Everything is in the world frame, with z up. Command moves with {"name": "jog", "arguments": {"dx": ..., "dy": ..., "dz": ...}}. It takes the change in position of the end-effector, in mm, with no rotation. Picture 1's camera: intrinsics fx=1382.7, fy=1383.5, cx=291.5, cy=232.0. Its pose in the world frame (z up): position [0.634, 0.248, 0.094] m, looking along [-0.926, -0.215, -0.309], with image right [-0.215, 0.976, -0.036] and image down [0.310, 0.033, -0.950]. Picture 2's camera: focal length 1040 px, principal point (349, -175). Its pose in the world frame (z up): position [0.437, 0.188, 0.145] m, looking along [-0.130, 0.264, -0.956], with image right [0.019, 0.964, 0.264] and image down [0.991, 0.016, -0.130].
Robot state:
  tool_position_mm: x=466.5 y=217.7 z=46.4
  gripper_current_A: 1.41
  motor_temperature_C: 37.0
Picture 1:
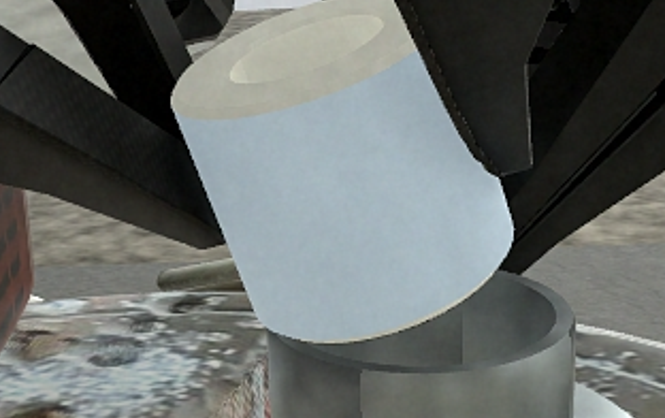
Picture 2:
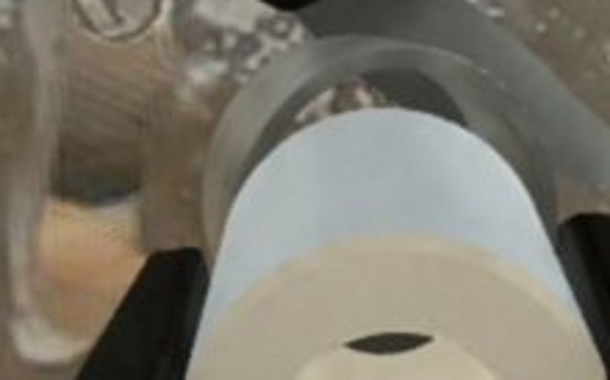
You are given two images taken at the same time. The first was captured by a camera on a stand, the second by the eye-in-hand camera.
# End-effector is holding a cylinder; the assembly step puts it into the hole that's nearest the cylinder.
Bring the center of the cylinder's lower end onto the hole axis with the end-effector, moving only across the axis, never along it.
{"name": "jog", "arguments": {"dx": -2.2, "dy": 4.1, "dz": 0.0}}

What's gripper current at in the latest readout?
1.41 A
